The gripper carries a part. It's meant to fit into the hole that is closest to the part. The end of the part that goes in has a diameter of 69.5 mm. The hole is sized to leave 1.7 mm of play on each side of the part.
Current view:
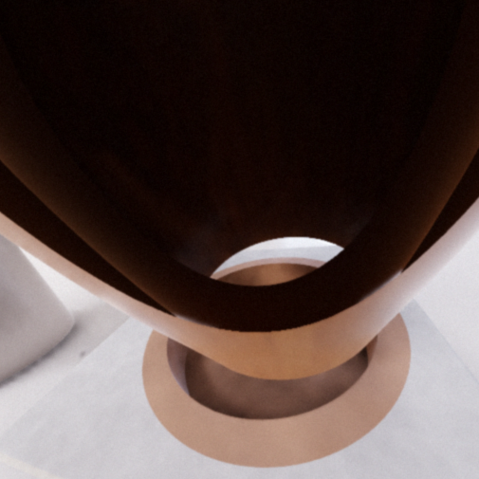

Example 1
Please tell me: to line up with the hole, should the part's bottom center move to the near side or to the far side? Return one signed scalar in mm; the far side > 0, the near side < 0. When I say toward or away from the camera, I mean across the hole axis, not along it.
-2
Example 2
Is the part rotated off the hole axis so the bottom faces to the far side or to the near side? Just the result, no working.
Far side
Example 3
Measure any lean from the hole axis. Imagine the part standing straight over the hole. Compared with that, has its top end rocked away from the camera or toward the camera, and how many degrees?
Toward the camera, 11 degrees.
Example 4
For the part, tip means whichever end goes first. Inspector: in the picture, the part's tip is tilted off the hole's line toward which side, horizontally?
Right
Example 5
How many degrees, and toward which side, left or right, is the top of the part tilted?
4 degrees, left
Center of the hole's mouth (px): (265,307)
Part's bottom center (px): (278,283)
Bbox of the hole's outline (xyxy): [167, 263, 377, 419]
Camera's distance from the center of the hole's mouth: 6.9 cm
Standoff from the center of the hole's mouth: 9 mm
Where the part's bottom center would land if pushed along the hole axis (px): (280,302)
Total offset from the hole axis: 6 mm
